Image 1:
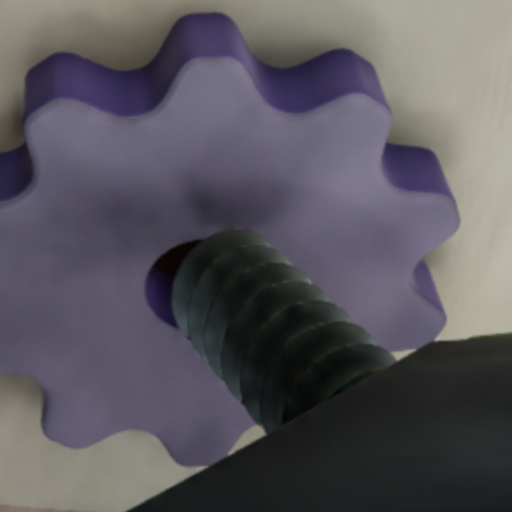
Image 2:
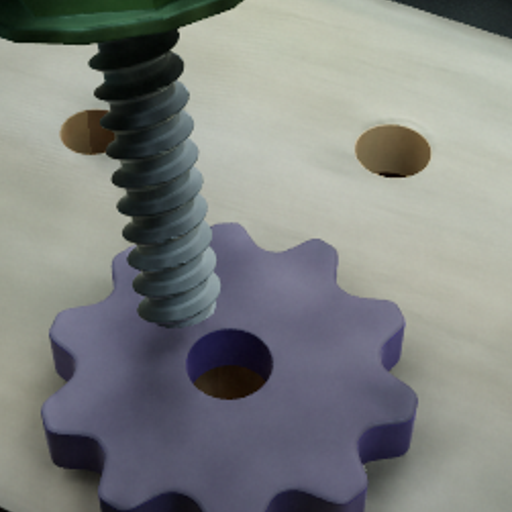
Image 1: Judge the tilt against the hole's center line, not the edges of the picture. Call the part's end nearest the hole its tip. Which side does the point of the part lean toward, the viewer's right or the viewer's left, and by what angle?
The viewer's left, 18°

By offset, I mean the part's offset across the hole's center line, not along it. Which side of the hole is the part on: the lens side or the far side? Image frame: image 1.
the lens side

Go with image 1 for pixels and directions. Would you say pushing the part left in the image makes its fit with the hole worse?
No

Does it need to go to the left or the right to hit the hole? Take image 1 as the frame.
left

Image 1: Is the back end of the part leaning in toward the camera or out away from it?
toward

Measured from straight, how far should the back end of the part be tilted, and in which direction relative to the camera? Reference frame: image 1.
11°, away from the camera

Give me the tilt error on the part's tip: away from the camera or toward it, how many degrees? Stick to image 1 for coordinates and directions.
Away from the camera, 11°
